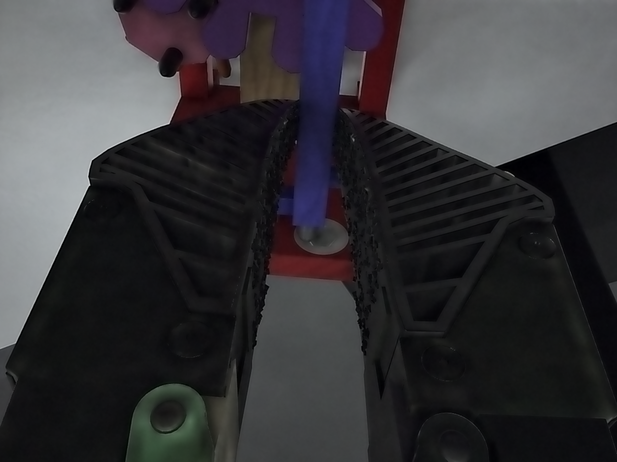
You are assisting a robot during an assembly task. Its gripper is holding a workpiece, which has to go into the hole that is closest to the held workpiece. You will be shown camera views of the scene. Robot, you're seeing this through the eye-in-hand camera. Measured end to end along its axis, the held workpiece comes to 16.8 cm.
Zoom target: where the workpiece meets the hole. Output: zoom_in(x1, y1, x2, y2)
zoom_in(220, 130, 390, 300)
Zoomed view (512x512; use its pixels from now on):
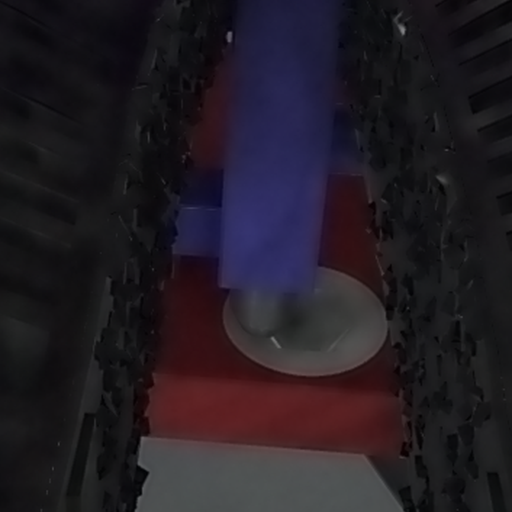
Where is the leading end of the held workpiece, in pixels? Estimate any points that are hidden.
(262, 322)
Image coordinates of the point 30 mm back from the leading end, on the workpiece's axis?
(284, 54)
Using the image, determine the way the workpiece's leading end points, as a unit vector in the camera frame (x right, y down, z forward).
[-0.06, 0.68, 0.73]
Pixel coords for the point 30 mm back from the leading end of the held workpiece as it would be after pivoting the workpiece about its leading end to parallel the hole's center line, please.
(286, 33)
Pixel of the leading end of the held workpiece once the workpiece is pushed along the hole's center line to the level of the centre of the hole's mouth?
(259, 349)
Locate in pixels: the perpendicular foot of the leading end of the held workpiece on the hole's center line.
(308, 293)
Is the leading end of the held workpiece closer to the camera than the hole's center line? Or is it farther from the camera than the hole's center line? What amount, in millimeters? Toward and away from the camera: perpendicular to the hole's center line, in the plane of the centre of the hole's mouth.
closer, 4 mm
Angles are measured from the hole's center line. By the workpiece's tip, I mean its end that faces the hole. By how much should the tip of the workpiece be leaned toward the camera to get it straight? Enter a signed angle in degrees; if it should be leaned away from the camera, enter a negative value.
5°
